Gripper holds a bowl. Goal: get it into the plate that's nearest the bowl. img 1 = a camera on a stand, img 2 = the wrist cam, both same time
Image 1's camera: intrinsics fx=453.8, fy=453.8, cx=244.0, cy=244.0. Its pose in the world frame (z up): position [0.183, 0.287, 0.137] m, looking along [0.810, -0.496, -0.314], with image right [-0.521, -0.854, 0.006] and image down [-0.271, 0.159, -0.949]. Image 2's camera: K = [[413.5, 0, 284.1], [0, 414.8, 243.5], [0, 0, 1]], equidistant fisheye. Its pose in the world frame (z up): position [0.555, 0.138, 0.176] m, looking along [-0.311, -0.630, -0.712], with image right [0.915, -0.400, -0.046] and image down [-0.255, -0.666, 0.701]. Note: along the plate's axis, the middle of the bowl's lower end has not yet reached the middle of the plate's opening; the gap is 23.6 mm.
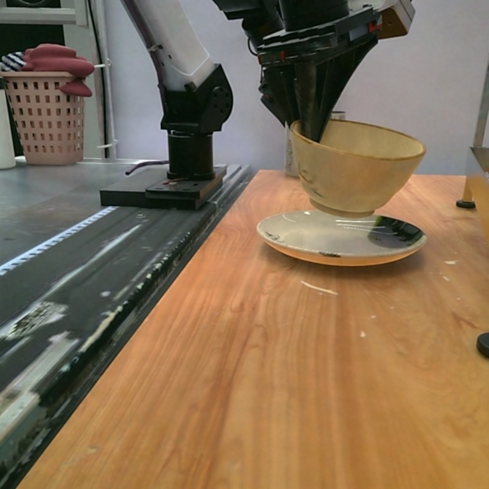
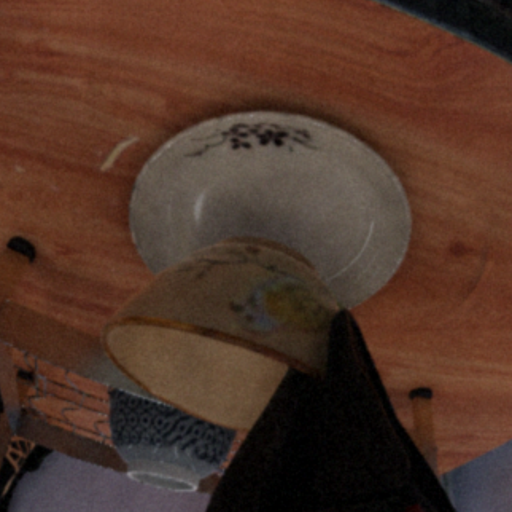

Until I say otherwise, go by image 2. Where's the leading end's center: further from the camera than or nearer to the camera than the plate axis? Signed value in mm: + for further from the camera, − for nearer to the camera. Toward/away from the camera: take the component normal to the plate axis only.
0.4

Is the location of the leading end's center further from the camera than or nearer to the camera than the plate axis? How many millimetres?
further, 0.4 mm

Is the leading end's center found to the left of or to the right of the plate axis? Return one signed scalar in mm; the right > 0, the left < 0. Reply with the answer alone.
-1.7

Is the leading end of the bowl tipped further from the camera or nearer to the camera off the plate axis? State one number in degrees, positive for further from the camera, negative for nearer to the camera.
-5

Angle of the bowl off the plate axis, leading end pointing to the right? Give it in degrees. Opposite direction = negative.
10

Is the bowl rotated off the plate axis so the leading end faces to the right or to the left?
right
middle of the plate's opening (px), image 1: (338, 229)
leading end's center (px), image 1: (341, 204)
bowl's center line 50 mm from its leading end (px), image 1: (353, 150)
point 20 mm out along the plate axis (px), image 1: (340, 208)
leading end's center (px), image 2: (263, 276)
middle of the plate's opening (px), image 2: (270, 242)
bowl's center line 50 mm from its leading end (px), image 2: (233, 367)
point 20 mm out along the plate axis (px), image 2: (267, 270)
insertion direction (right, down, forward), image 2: [0.05, -0.70, 0.71]
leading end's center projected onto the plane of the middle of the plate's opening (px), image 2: (267, 242)
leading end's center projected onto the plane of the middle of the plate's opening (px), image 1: (339, 230)
